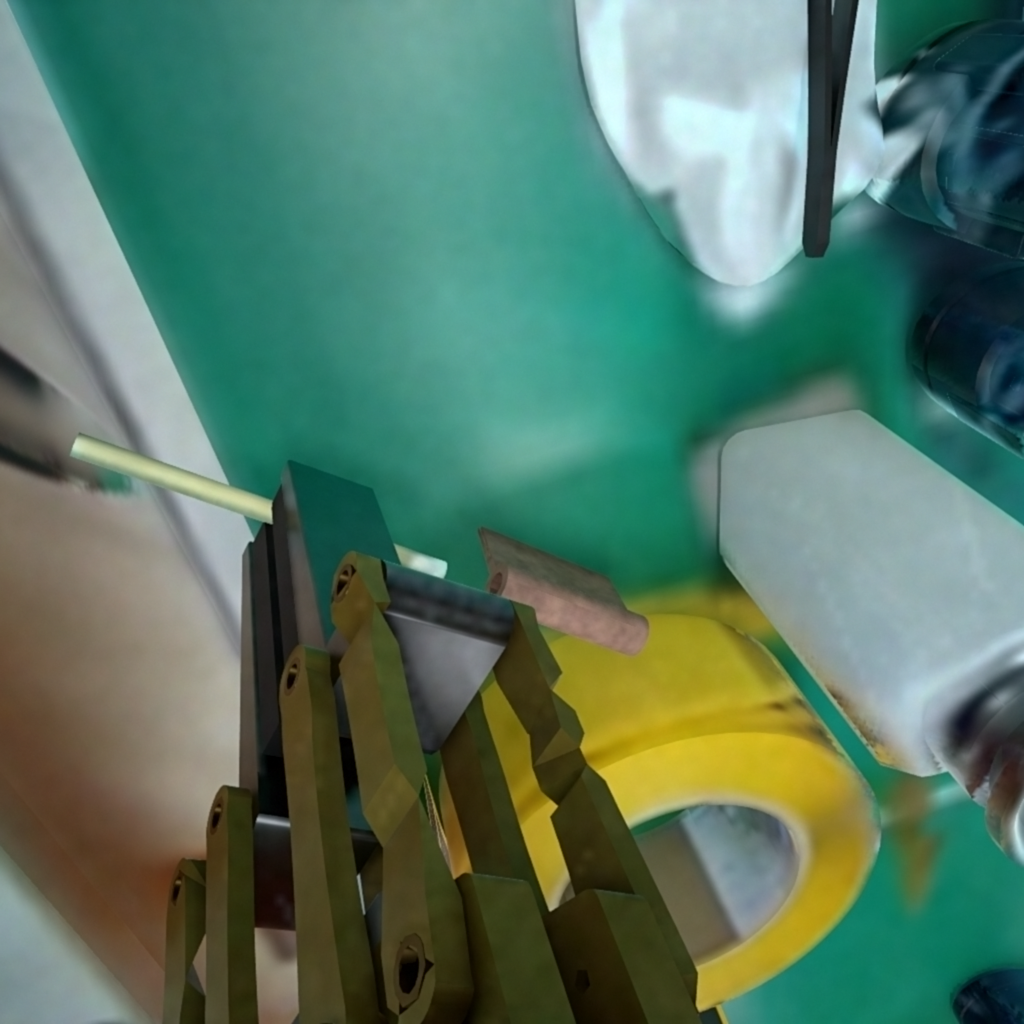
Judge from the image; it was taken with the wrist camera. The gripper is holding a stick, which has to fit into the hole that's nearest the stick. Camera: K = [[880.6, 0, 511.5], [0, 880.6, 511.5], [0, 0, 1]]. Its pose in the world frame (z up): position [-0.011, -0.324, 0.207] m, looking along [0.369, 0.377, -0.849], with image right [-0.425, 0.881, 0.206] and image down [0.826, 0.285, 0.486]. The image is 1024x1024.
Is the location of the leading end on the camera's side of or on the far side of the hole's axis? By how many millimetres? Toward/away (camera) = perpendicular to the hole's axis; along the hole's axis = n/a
Far side, 2.6 mm

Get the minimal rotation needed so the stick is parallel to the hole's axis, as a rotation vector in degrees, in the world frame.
[0, 0, -1]

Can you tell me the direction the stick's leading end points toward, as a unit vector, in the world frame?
[0.07, 1.00, -0.01]

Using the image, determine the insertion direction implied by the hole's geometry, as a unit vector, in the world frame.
[0.08, 1.00, 0.00]

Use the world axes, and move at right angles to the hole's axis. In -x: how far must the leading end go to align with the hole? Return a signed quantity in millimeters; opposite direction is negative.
3.0

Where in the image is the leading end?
[442, 571]

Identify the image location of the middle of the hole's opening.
[496, 583]

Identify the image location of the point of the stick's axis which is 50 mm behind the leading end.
[250, 505]

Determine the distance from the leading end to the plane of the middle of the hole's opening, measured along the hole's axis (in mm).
14.1 mm

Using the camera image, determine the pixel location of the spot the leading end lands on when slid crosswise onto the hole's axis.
[448, 565]

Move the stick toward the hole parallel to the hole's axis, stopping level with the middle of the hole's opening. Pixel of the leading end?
[489, 589]
